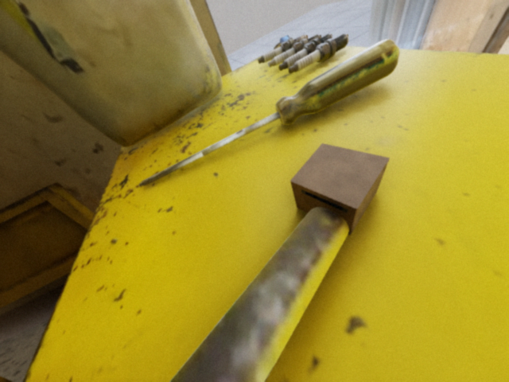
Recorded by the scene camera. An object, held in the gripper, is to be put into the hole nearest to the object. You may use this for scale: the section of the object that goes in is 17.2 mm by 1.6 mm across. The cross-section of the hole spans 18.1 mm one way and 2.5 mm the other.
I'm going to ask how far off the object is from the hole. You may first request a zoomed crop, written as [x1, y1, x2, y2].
[210, 160, 410, 360]
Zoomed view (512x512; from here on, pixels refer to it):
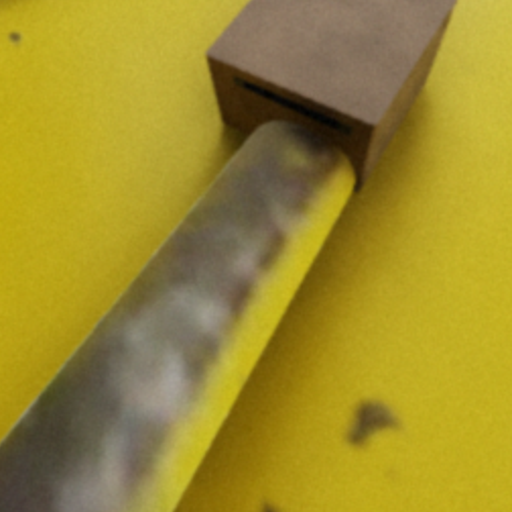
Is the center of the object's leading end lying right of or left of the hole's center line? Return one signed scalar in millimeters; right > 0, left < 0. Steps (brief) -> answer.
Leading end at [316, 137], hole at [287, 103]
Gap along the axis ≈ 2.2 mm
Pushed straight in, it lands at [322, 127]
Its miss has a component of 43.1 px right
Scale that way ≈ 6.08 px/mm
Offset = 43.1 / 6.08 = 7.1 mm
Answer: 7.1
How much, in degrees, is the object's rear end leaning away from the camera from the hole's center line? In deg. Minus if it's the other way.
-15
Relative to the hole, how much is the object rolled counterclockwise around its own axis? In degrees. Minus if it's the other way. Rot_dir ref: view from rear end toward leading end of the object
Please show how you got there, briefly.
Across its leading end, its midline runs from [283, 118] to [351, 157]
Matched to the hole, that would run from [282, 122] to [353, 153]
So it's rolled about 11° clockwise
Answer: -11
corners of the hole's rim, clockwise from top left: [242, 80], [338, 122], [337, 129], [243, 87]
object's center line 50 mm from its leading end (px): [129, 402]
